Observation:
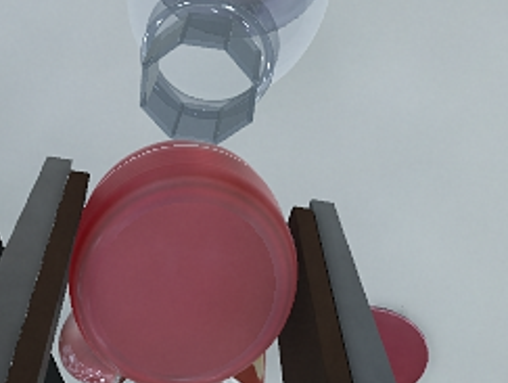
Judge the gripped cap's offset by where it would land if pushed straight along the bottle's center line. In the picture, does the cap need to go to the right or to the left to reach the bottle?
It needs to go to the left.

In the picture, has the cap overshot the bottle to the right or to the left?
It has overshot to the right.

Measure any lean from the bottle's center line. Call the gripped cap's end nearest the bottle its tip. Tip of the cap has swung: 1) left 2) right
1

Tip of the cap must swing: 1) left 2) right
2

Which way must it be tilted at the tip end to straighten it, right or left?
right

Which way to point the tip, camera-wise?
Toward the camera.

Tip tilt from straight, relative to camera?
21.1° away from the camera.

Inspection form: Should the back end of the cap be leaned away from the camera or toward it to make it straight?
The back end should be leaned 21.1° away from the camera.

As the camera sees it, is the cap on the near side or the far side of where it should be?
the far side

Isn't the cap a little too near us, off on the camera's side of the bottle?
No
